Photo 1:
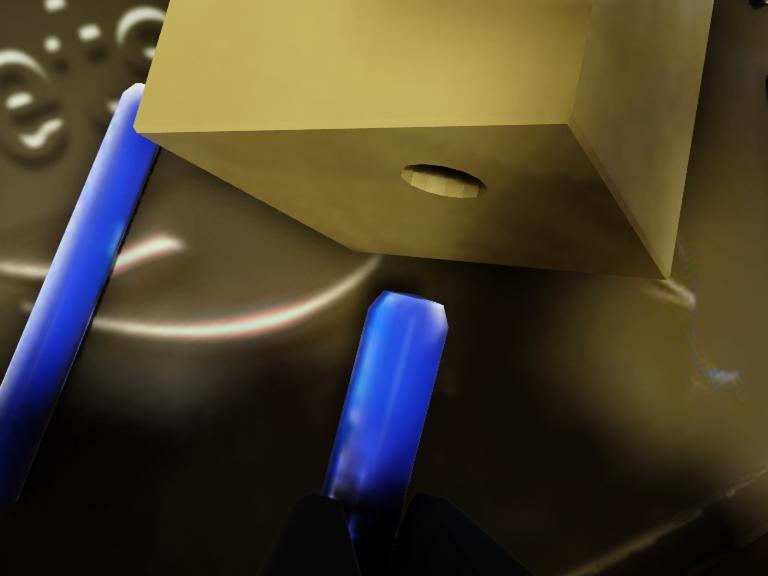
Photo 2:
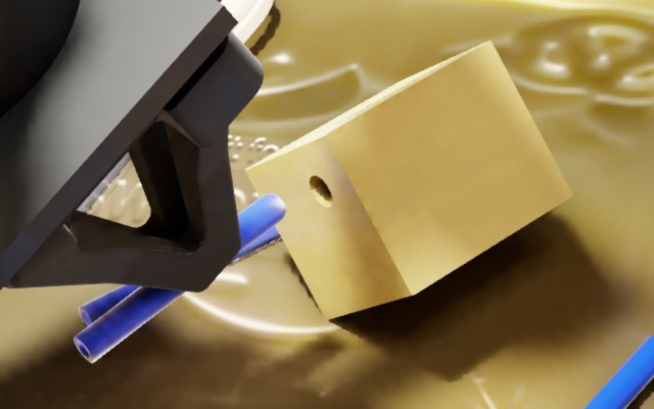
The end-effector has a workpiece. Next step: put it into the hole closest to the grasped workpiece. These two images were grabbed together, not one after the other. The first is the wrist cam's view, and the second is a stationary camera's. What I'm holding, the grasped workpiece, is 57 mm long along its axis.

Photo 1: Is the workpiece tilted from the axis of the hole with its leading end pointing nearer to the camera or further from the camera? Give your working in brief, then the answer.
If it were straight, the workpiece would be seen about 81° from end-on
It's seen about 90° from end-on
Its rear end leans 90 - 81 = 9° further from the camera, so its leading end points nearer to the camera
Answer: nearer
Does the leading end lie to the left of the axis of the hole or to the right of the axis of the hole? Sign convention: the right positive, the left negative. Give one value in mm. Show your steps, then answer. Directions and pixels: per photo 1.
Leading end at [414, 294], hole at [443, 181]
Gap along the axis ≈ 11.1 mm
Pushed straight in, it lands at [441, 170]
Its miss has a component of 4.0 px to the left
Scale that way ≈ 11.32 px/mm
Offset = 4.0 / 11.32 = 0.4 mm
Answer: -0.4
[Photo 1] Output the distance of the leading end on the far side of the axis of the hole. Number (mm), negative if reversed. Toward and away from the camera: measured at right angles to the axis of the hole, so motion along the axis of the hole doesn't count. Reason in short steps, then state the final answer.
Photo 1: leading end at [414, 294], hole at [443, 181]
Photo 2: leading end at [279, 202], hole at [320, 191]
Let g be the gap along the axis, d the offset away from photo 1's camera, and s the offset to the right in photo 1
s ≈ -0.4 mm
In photo 1 it looks 9.6 mm out along the axis: 0.95 g + 0.31 d = 9.6
In photo 2 it looks -2.6 mm across the axis (down is positive): 0.83 d + 0.56 s = -2.6
Solving: g = 11.0 mm, d = -2.9 mm
Answer: -2.9
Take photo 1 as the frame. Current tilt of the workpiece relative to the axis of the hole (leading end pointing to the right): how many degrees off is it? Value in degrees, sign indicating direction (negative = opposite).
2
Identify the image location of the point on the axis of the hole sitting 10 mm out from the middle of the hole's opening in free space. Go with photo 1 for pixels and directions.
[420, 288]
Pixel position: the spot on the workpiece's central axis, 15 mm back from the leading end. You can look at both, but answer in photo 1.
[371, 467]
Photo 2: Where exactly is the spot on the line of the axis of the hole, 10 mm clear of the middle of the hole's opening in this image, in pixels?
[286, 211]
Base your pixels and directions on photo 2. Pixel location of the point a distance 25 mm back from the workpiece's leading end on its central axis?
[194, 266]
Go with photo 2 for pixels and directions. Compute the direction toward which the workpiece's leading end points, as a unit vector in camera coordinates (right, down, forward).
[0.74, -0.57, 0.36]
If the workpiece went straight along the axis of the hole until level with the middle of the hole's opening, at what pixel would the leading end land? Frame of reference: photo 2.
[317, 180]
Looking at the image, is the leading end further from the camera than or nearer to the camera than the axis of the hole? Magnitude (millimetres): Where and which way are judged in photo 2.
1.3 mm nearer
